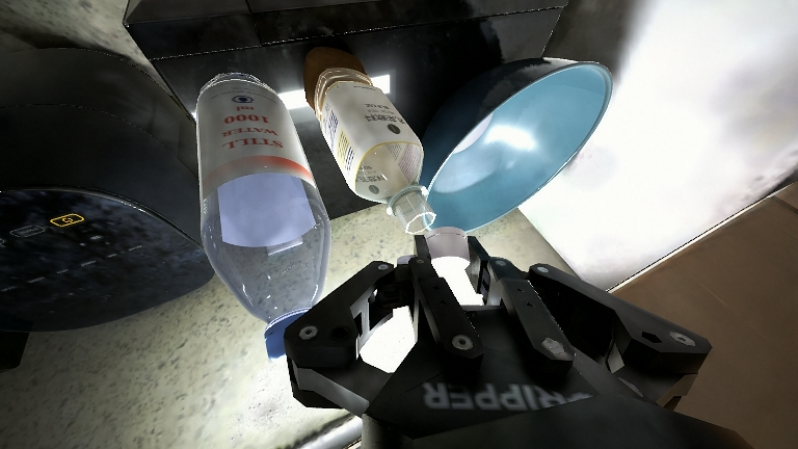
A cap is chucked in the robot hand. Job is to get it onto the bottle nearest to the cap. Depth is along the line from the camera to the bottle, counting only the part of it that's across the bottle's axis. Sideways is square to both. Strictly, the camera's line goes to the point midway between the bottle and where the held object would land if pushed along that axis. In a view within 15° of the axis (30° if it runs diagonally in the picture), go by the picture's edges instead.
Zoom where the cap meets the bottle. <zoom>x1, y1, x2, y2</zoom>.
<zoom>360, 170, 480, 290</zoom>
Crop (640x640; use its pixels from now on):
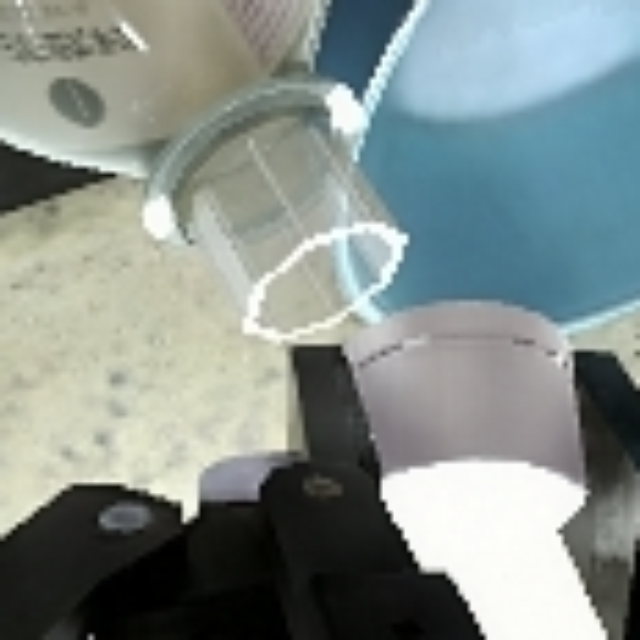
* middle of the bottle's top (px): x=324, y=284
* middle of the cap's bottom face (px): x=451, y=361
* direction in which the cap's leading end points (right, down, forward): [0.01, -0.84, 0.54]
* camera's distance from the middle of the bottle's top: 16.9 cm
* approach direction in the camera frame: [-0.43, -0.77, 0.48]
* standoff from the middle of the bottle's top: 16 mm
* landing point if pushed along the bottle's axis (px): x=391, y=267
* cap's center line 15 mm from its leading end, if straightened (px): x=515, y=460
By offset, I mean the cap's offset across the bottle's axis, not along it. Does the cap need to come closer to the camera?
Yes.
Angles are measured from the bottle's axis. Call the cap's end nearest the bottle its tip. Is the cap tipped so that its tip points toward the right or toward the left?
Its tip points toward the right.
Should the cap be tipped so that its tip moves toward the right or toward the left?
Its tip should move toward the left.
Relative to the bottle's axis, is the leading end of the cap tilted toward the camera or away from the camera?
away
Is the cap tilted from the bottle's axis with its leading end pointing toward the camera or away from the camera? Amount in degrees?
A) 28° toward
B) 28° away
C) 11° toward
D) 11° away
D
